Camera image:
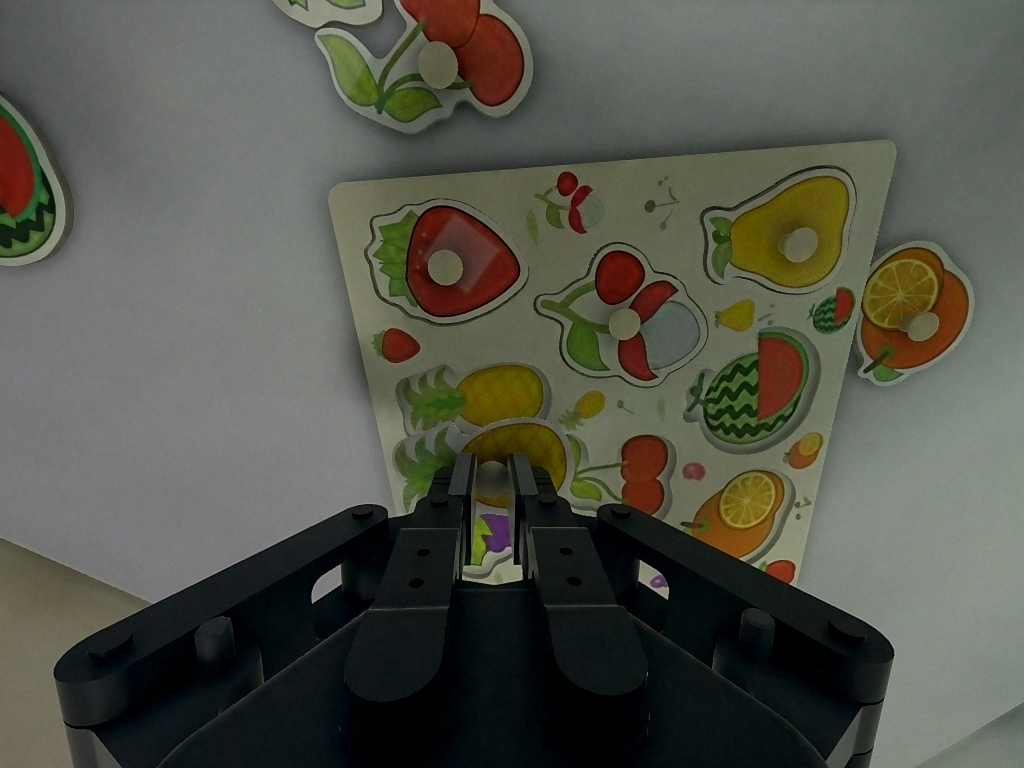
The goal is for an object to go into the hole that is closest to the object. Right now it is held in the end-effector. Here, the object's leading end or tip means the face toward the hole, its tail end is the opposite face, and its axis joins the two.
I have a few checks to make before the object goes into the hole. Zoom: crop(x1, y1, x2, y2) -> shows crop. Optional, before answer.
crop(310, 300, 650, 640)
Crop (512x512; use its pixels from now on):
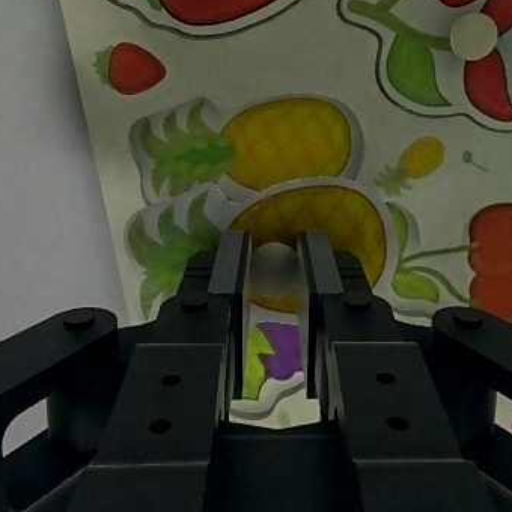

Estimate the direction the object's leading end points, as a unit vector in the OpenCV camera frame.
[-0.06, 0.03, 1.00]

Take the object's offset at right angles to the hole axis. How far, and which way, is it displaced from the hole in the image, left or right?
4 mm right

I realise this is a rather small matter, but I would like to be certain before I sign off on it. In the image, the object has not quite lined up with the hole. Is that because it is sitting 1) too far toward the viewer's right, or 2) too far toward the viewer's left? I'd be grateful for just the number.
1

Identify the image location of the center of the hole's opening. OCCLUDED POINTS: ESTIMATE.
(249, 158)

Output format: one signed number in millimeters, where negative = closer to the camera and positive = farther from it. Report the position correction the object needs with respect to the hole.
-10

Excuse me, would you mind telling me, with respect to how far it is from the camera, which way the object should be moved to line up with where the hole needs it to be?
Nearer the camera

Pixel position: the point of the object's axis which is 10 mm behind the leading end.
(264, 258)

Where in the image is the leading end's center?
(264, 251)

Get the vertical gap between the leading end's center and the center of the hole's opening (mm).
36 mm

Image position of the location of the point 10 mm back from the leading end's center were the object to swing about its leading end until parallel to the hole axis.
(264, 274)

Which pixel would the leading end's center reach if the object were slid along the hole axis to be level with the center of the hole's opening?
(263, 187)

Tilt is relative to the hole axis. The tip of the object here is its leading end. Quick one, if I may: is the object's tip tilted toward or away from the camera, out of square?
Away

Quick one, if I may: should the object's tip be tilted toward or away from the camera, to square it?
Toward
